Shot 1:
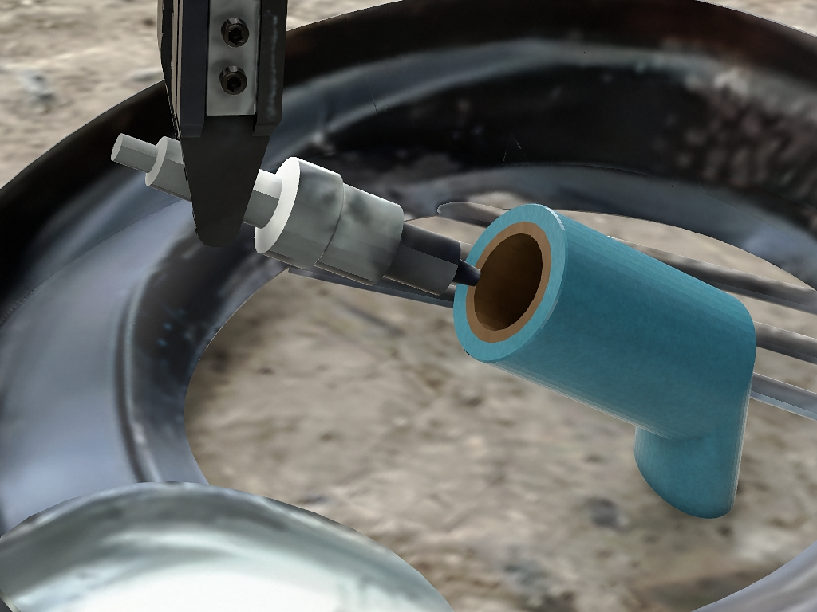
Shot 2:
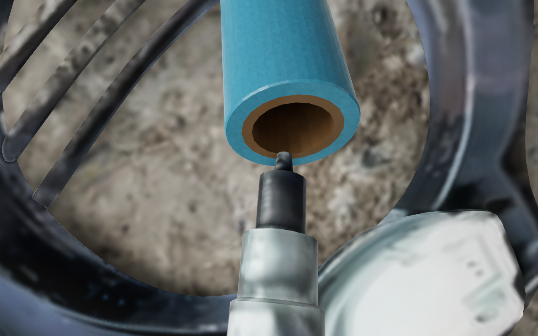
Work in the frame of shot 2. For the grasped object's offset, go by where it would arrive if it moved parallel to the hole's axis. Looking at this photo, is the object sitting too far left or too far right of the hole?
It's sitting too far left.

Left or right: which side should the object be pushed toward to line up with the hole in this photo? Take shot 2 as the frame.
right

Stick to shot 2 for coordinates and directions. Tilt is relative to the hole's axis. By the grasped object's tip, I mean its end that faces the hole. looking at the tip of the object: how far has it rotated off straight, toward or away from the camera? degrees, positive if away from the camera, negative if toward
-5.4°

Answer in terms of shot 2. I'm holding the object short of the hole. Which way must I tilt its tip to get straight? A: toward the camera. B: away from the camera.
B

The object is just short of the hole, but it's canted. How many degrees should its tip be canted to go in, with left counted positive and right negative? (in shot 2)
+9.4°

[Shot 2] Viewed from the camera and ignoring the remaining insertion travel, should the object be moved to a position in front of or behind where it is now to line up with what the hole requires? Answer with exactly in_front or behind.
in_front

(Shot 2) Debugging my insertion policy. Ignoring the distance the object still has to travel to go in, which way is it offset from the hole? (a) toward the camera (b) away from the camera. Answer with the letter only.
b
